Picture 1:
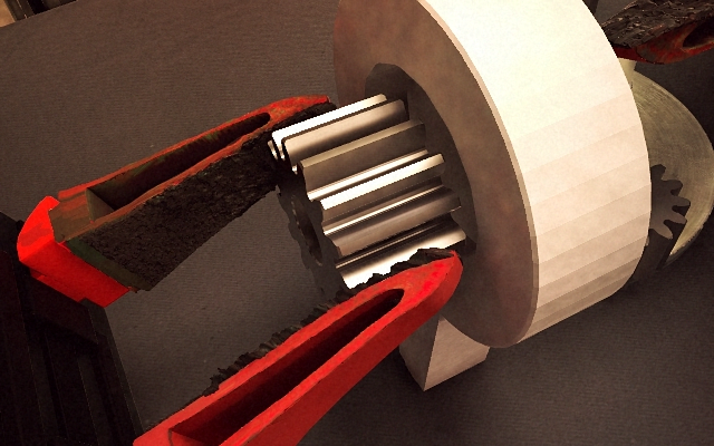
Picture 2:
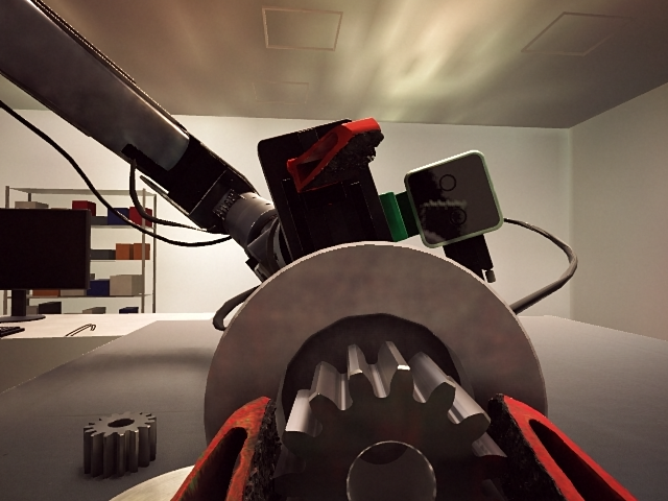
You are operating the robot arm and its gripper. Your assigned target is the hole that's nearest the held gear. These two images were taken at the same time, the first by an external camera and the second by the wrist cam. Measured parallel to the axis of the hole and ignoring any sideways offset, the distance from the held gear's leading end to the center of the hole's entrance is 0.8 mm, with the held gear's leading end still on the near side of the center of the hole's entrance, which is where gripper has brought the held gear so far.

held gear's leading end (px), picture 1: [413, 187]
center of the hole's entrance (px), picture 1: [414, 171]
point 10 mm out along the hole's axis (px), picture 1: [373, 188]
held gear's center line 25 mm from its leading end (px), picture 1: [308, 230]
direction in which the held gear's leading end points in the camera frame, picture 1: [0.89, -0.37, 0.26]
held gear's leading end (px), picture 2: [378, 431]
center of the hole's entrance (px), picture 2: [374, 413]
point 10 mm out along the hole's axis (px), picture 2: [378, 430]
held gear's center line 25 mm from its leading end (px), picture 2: [391, 485]
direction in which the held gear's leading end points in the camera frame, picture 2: [0.02, 0.03, 1.00]
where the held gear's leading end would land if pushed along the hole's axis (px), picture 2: [378, 429]
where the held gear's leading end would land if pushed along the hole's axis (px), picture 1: [416, 186]

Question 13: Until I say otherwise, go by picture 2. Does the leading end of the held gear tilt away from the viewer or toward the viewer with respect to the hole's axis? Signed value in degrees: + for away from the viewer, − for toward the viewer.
1

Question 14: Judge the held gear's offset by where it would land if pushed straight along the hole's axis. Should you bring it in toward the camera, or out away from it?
In toward the camera
